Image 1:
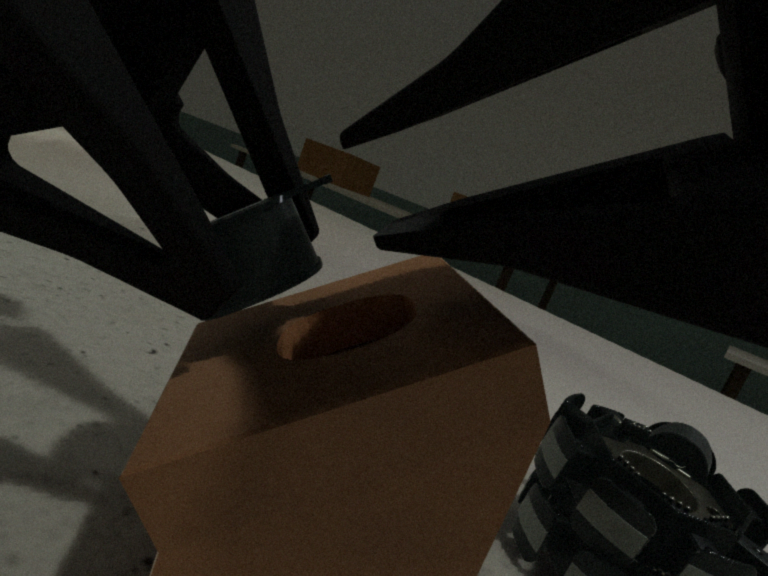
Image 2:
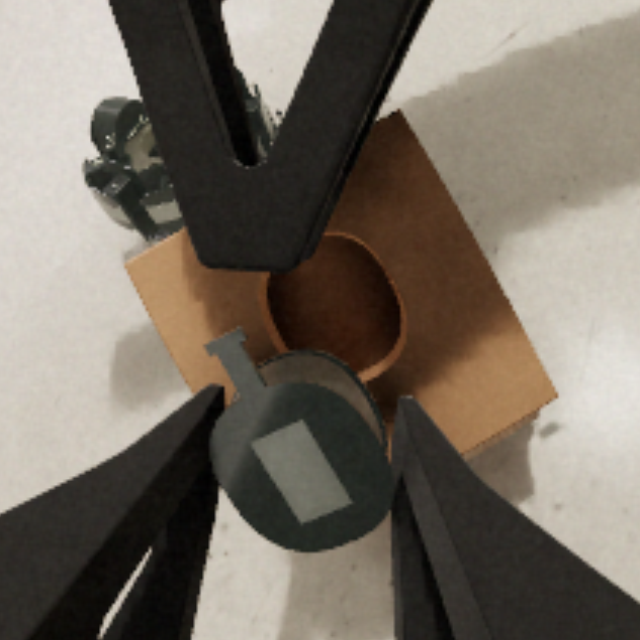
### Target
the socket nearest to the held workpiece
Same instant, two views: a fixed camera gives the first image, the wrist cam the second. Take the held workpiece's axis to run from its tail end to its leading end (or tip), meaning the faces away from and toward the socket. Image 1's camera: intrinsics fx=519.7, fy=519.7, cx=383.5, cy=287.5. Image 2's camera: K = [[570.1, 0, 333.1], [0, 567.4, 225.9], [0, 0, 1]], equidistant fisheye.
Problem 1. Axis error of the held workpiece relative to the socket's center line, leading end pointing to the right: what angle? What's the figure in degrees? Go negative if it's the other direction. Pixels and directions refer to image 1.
6

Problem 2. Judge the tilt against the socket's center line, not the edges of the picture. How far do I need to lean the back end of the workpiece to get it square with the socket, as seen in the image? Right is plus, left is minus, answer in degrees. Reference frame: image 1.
6°

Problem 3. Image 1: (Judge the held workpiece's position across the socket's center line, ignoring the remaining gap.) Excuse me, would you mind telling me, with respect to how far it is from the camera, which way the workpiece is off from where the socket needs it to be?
Too far from the camera

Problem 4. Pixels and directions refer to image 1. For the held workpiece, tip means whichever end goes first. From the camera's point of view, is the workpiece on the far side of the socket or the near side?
The far side

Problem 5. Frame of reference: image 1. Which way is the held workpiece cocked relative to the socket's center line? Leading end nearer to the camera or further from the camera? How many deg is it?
Nearer, 4°

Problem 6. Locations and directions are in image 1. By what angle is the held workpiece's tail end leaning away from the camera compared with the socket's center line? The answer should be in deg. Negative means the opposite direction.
4

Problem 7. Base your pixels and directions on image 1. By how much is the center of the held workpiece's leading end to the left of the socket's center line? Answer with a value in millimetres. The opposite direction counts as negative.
16.4

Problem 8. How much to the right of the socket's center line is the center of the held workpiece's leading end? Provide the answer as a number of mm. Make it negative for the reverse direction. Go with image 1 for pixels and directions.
-16.4
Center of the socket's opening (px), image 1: (346, 324)
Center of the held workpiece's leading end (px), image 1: (262, 289)
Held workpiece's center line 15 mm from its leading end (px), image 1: (236, 235)
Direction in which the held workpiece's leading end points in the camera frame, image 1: [0.36, 0.89, 0.27]
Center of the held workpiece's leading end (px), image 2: (310, 427)
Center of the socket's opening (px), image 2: (332, 311)
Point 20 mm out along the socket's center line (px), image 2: (330, 320)
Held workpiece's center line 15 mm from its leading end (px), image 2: (304, 460)
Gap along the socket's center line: 9.9 mm
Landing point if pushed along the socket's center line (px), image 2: (312, 414)
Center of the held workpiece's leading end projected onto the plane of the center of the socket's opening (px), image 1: (275, 324)
